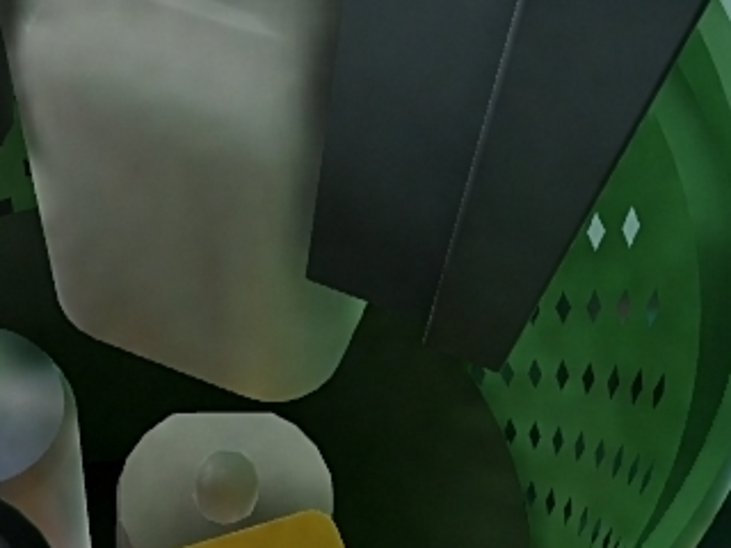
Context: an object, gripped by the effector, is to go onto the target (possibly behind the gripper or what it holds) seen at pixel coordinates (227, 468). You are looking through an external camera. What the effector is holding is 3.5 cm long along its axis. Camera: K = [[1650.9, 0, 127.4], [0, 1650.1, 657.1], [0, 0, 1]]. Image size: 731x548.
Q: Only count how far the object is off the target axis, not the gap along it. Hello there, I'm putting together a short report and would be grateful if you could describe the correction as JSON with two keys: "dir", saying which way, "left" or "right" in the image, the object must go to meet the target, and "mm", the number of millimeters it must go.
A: {"dir": "right", "mm": 1.2}
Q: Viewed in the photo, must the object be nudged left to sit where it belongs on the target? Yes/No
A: No
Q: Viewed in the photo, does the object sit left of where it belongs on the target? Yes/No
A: Yes
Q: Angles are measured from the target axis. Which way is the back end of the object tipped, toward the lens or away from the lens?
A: Toward the lens
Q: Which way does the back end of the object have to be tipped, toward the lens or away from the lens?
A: Away from the lens
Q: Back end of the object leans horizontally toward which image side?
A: Left
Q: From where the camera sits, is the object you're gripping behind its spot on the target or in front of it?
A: In front
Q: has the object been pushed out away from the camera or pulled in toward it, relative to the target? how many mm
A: pulled in toward the camera, 1.3 mm
